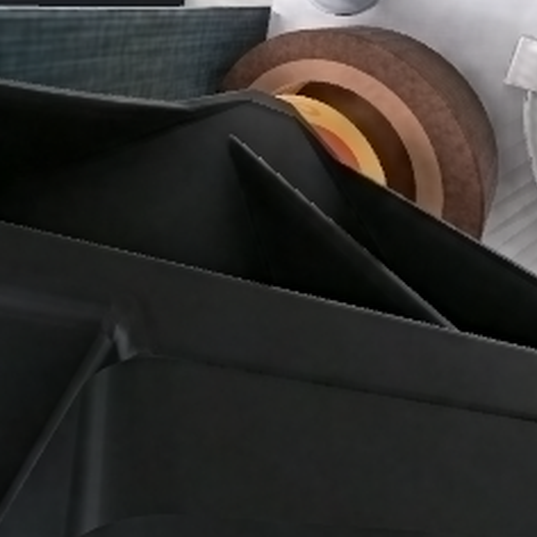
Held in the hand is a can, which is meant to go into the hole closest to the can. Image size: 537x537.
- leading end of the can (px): (294, 189)
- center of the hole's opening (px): (318, 172)
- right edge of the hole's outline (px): (416, 194)
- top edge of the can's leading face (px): (298, 95)
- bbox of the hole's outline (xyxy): [241, 80, 415, 267]
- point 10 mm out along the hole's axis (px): (306, 180)
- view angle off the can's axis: 33°
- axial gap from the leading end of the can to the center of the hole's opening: 23.7 mm
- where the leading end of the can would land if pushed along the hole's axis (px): (325, 168)
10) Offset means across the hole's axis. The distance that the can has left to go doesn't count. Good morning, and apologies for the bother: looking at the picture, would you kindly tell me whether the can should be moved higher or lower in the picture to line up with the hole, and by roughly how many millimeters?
Lower, by 2.0 mm
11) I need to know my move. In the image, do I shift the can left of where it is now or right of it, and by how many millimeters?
Left of it, 2.5 mm
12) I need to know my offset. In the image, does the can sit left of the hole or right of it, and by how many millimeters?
Right of it, 2.5 mm
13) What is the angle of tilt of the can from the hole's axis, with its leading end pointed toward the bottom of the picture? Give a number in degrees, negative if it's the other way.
+4
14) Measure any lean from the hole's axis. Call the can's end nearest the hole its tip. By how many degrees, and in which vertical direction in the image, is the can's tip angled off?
4° down
